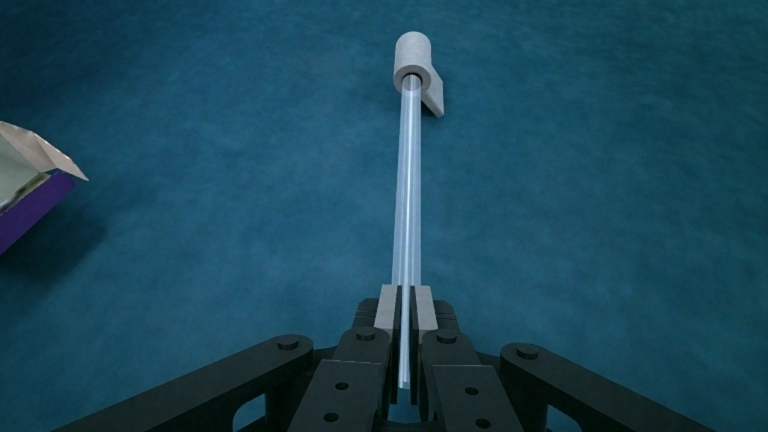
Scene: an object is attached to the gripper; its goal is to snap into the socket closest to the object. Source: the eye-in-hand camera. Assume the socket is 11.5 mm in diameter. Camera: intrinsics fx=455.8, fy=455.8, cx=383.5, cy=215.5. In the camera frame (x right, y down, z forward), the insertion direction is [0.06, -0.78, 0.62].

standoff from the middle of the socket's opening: 0.5 mm
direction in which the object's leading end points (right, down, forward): [0.06, -0.73, 0.68]
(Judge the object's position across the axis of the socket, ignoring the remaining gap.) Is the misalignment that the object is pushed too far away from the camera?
Yes
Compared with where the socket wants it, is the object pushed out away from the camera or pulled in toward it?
Pushed out
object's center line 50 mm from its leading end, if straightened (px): (409, 141)
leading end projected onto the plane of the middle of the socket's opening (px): (411, 82)
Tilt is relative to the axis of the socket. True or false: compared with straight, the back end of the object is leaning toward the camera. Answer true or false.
true
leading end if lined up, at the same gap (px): (412, 81)
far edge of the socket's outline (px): (411, 89)
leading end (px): (411, 83)
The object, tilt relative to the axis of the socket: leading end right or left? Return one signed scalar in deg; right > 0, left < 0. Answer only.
0
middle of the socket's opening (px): (412, 81)
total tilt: 5 deg
